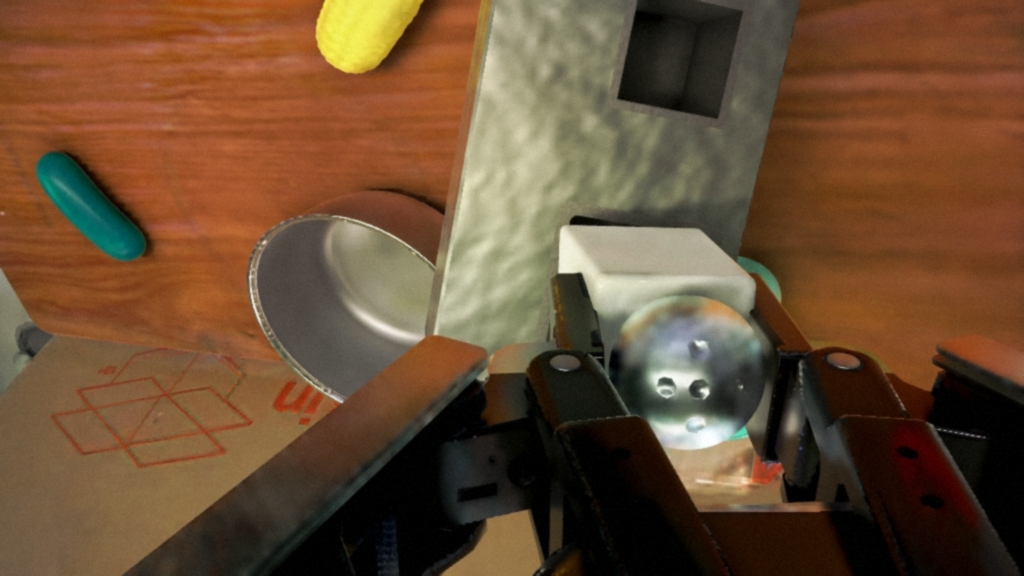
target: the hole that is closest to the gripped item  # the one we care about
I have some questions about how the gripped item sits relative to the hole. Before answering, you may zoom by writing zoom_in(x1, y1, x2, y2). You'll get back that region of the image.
zoom_in(340, 90, 780, 530)
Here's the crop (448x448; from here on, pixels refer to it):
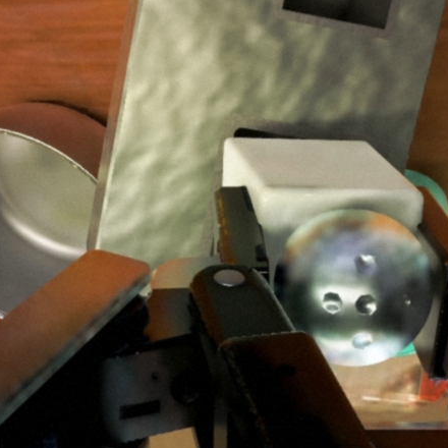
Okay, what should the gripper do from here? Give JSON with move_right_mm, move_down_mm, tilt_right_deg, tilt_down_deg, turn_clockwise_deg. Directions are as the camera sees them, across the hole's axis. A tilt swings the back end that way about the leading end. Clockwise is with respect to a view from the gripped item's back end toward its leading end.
{"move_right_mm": 3.8, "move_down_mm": 3.9, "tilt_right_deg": 6, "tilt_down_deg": 3, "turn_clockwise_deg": 9}
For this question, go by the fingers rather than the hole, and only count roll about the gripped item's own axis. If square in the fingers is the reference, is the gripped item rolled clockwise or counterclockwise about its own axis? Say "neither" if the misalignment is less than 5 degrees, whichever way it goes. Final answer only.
neither
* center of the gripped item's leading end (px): (292, 210)
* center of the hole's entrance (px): (291, 210)
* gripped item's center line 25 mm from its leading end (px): (309, 231)
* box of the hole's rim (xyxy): [206, 126, 377, 290]
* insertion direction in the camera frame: [-0.11, -0.22, 0.97]
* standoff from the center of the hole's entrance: 16 mm
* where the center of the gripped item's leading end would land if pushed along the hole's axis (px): (277, 196)
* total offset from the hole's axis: 5 mm
